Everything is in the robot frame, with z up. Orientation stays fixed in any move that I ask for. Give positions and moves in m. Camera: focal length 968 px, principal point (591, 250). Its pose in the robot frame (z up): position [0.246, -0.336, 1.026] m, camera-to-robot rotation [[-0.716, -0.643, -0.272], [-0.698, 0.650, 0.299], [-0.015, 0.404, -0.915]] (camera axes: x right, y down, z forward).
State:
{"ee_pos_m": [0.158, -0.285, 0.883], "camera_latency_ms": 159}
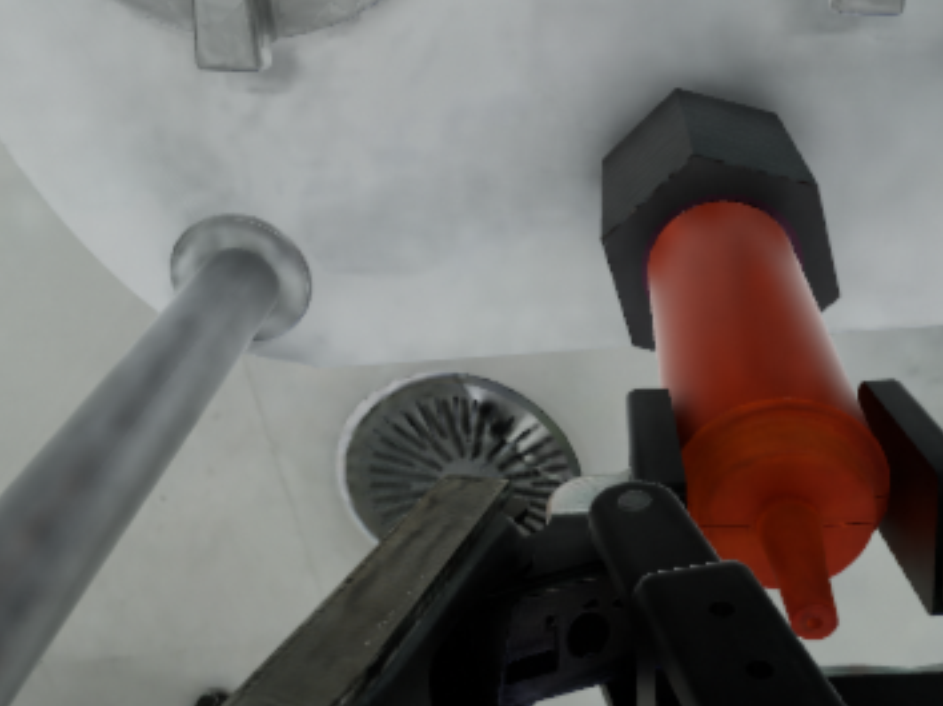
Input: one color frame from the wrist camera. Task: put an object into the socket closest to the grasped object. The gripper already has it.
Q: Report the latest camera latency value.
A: 159 ms
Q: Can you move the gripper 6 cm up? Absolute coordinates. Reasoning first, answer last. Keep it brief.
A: Now at [0.158, -0.285, 0.883]
Move by [0.000, 0.000, 0.060]
x: 0.158 + 0.000 = 0.158
y: -0.285 + 0.000 = -0.285
z: 0.883 + 0.060 = 0.943
Final answer: [0.158, -0.285, 0.943]
